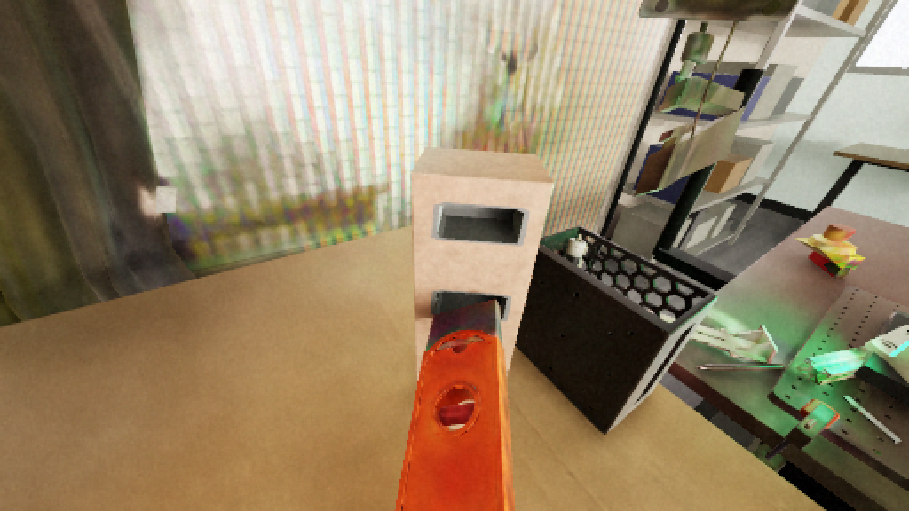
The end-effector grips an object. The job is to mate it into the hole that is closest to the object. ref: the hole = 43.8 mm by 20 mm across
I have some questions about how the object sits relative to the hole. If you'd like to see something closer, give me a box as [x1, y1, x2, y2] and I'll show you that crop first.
[330, 191, 650, 511]
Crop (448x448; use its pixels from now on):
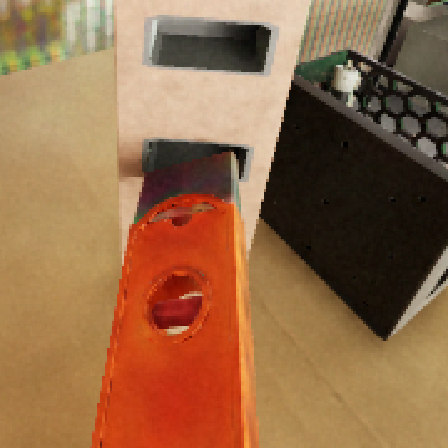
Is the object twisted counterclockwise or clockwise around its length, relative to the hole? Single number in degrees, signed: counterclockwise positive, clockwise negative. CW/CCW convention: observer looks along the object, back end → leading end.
25
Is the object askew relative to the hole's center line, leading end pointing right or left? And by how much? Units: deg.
0°
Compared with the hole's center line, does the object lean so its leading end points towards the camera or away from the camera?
towards
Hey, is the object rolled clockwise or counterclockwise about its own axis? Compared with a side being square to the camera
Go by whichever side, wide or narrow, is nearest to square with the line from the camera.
counterclockwise
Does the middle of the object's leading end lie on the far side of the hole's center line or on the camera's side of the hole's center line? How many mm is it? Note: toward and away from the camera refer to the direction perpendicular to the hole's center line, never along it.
camera's side, 2 mm
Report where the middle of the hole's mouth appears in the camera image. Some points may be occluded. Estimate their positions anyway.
(196, 159)
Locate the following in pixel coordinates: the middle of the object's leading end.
(190, 165)
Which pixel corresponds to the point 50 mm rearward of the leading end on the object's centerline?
(185, 277)
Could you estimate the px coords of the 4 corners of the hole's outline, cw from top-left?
(147, 138), (248, 146), (242, 180), (147, 172)
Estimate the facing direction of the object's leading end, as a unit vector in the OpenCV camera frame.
[0.07, -0.62, 0.78]
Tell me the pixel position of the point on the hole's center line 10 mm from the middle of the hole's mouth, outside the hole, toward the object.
(195, 176)
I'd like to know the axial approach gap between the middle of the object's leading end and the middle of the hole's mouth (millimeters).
6 mm
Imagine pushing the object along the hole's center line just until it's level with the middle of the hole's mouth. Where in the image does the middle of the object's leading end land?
(191, 156)
